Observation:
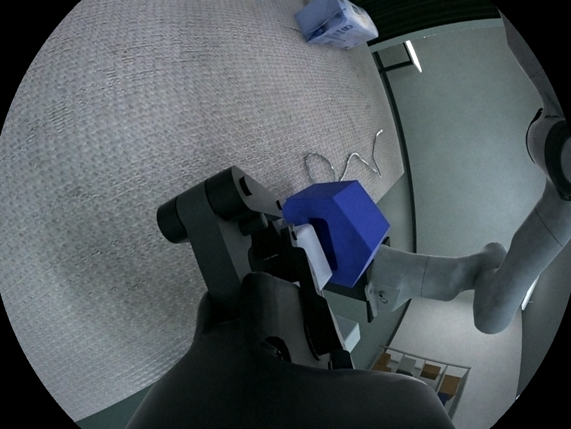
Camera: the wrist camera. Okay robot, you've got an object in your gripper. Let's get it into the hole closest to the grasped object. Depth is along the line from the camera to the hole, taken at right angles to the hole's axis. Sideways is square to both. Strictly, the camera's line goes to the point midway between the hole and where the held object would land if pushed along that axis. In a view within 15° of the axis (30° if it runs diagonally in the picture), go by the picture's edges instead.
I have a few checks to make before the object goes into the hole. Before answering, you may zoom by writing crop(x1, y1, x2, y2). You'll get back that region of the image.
crop(270, 200, 370, 300)
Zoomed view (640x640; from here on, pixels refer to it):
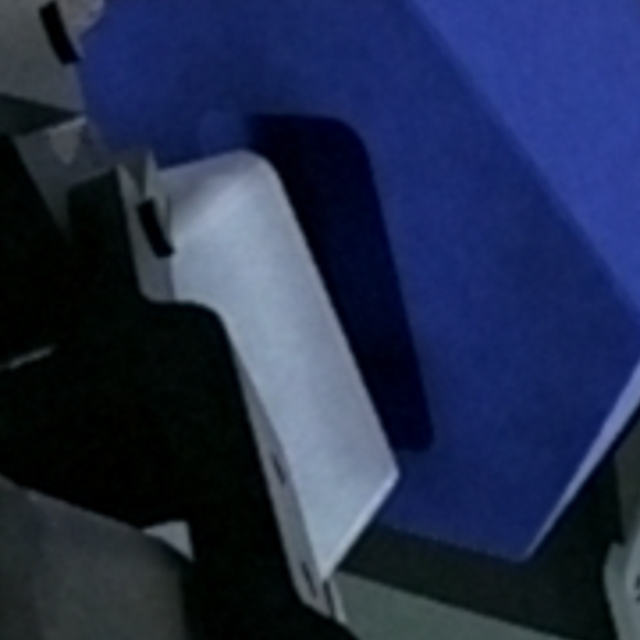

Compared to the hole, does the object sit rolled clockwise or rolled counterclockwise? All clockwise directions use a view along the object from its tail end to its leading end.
Counterclockwise

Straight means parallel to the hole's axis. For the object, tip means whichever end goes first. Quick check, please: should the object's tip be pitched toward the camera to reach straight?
Yes

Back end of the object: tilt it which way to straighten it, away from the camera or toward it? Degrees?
Away from the camera, 10.5°

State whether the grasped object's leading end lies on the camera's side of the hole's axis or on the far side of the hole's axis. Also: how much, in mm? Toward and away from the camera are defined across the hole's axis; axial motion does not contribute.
Far side, 3 mm

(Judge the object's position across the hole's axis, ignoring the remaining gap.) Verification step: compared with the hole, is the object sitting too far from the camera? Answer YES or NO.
YES
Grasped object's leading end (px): [254, 339]
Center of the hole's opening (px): [317, 287]
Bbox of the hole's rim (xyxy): [189, 109, 439, 458]
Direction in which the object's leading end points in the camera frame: [0.57, -0.36, 0.74]
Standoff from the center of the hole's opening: 11 mm
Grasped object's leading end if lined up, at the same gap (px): [265, 334]
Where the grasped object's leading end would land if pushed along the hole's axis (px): [306, 293]
